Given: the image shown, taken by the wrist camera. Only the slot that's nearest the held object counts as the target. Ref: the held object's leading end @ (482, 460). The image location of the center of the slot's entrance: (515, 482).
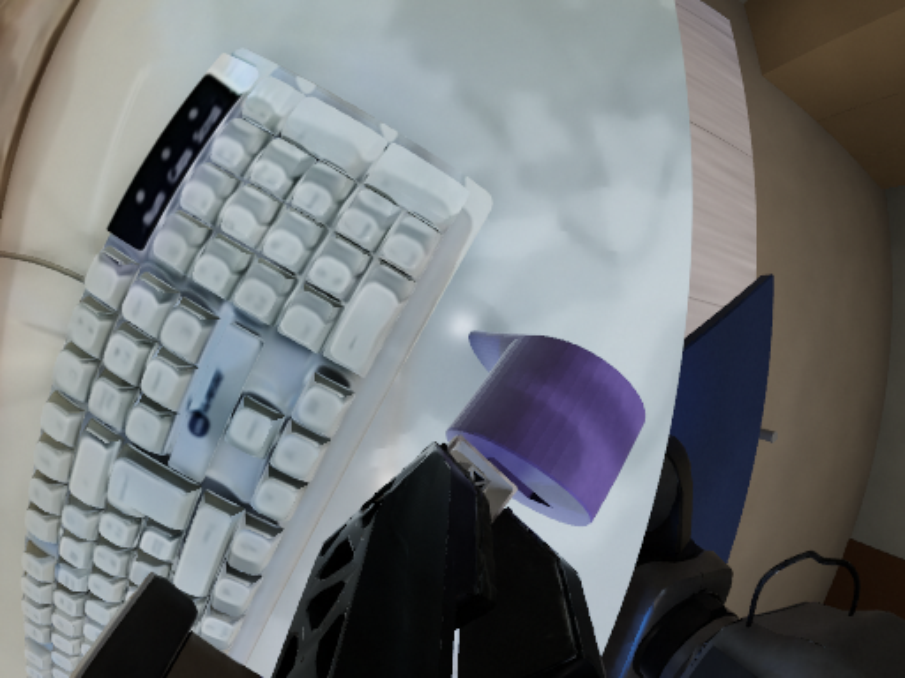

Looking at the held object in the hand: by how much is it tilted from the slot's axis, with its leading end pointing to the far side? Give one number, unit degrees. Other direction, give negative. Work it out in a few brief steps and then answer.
If it were straight, the held object would be seen about 77° from end-on
It's seen about 77° from end-on
Its back end leans 77 - 77 = 0°
Answer: 0
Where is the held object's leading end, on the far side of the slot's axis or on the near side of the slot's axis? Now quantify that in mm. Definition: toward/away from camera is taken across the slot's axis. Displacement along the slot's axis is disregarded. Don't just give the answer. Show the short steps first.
Leading end at (482, 460), slot at (515, 482)
Gap along the axis ≈ 0.6 mm
Pushed straight in, it lands at (483, 459)
Its miss has a component of 1.9 px to the near side
Scale that way ≈ 0.81 px/mm
Offset = 1.9 / 0.81 = 2.3 mm
Answer: Near side, 2.3 mm
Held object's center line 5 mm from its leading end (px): (471, 475)
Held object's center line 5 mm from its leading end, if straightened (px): (471, 475)
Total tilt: 2°
